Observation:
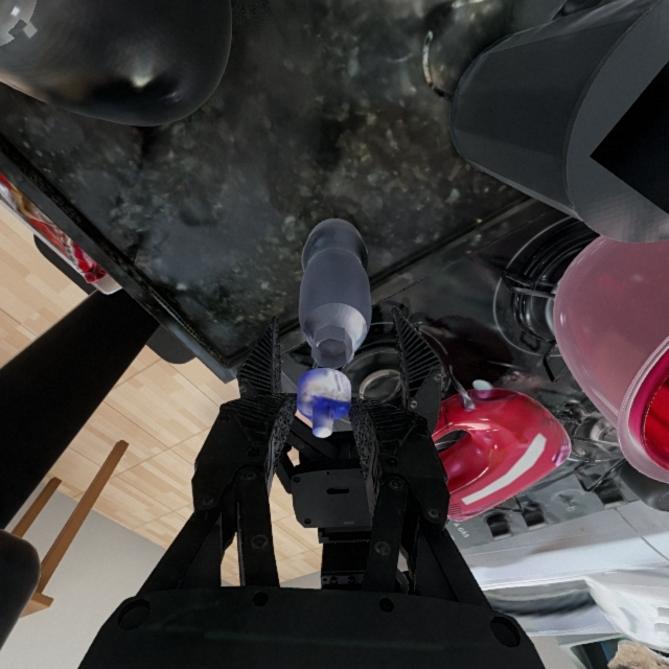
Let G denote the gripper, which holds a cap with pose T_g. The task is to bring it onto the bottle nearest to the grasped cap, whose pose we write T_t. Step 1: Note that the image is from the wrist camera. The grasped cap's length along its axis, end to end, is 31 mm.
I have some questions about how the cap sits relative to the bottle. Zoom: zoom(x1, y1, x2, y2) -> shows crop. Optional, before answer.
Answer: zoom(260, 310, 400, 450)
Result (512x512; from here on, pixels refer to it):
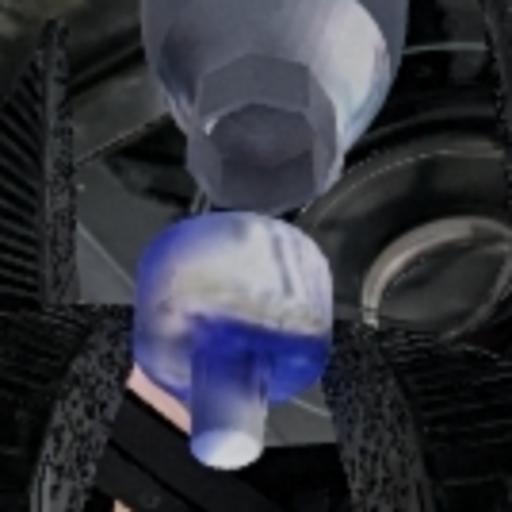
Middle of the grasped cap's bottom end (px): [234, 275]
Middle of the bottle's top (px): [261, 158]
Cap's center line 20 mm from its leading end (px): [229, 383]
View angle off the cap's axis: 50°
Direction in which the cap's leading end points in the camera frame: [0.02, -0.66, 0.75]
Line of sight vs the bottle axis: 37°
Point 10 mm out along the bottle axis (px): [260, 197]
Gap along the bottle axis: 15.0 mm
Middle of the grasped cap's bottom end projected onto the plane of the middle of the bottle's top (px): [236, 213]
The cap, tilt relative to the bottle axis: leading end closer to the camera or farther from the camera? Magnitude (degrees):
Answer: 8° closer
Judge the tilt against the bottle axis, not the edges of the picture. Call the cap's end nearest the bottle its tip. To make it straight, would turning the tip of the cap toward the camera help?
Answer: No
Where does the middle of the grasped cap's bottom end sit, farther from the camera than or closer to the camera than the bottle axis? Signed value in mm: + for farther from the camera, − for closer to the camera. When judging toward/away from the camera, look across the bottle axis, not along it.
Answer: 11.5
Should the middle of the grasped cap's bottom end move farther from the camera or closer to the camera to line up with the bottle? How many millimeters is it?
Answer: 11.5 mm closer
